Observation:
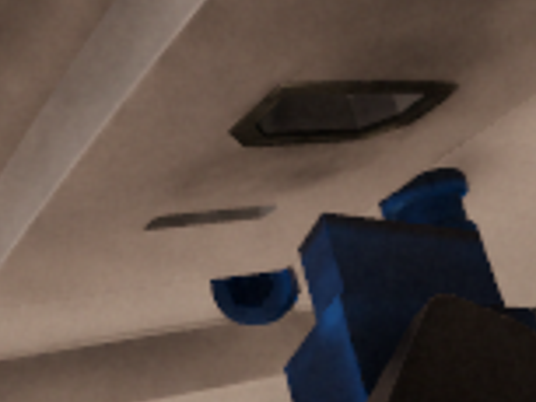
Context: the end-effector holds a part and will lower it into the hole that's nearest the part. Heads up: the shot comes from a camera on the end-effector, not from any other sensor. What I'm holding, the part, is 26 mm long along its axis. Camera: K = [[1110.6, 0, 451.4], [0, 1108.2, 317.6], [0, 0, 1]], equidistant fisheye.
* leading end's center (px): (382, 249)
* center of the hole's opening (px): (338, 115)
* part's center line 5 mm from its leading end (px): (395, 291)
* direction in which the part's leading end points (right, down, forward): [-0.28, -0.83, 0.49]
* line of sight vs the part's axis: 56.2°
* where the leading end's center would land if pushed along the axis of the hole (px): (341, 116)
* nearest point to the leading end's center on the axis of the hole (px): (379, 249)
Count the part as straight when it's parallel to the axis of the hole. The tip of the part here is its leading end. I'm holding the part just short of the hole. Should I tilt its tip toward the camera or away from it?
Toward the camera.
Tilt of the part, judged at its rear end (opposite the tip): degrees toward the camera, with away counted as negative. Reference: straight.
21.0°
